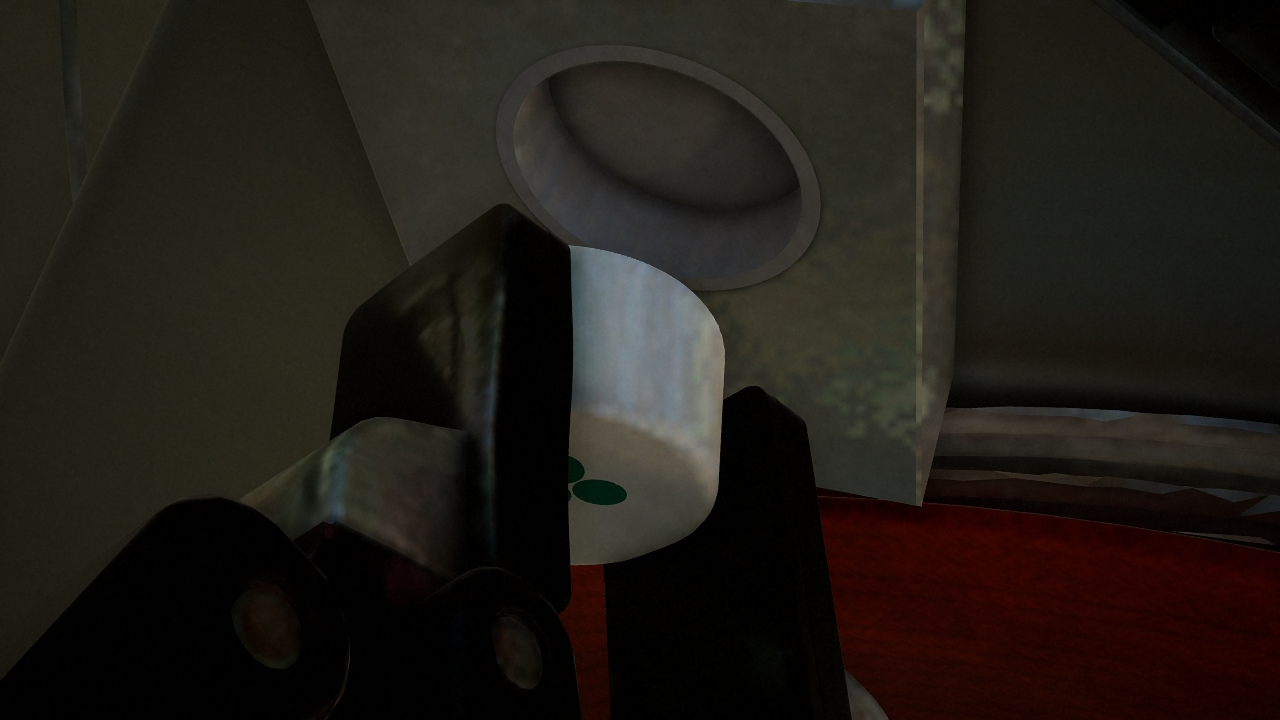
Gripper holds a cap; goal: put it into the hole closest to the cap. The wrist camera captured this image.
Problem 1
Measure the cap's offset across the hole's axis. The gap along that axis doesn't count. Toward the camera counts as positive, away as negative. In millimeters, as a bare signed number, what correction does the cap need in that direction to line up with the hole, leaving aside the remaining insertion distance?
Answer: 2.9

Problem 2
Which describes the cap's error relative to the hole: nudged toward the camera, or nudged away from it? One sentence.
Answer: It's nudged away from the camera.
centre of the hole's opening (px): (655, 177)
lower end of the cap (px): (569, 338)
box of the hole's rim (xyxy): [514, 61, 802, 278]
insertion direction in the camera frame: [0.31, -0.77, 0.56]
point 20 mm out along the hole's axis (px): (592, 325)
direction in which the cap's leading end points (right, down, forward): [0.06, -0.81, 0.58]
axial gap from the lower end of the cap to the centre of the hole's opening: 20.4 mm
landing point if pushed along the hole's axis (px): (634, 188)
